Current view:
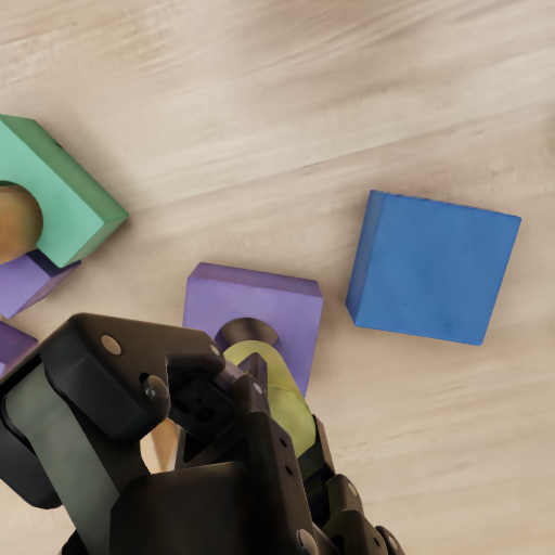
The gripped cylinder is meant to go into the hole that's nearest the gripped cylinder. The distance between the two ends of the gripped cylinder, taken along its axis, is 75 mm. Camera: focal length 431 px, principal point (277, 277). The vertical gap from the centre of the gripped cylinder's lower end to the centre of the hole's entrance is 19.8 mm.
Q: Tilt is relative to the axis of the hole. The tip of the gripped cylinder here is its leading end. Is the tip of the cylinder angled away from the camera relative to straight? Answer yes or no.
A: yes
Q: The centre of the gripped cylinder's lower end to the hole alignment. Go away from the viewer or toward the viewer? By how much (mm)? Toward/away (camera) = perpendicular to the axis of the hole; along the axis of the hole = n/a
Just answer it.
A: Toward, 5 mm
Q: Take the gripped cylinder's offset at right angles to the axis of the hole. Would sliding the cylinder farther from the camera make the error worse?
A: Yes
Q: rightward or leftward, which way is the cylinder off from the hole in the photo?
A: rightward
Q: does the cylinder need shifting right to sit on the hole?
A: no
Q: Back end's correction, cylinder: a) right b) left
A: b
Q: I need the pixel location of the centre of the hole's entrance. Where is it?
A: (247, 349)
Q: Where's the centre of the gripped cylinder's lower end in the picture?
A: (250, 375)
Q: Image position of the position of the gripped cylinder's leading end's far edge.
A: (245, 410)
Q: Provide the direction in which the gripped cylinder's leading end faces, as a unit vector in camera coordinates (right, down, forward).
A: [-0.13, -0.07, 0.99]
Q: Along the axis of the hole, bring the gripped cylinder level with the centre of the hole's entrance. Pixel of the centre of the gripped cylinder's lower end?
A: (252, 358)
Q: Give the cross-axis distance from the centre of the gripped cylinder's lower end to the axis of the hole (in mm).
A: 7 mm
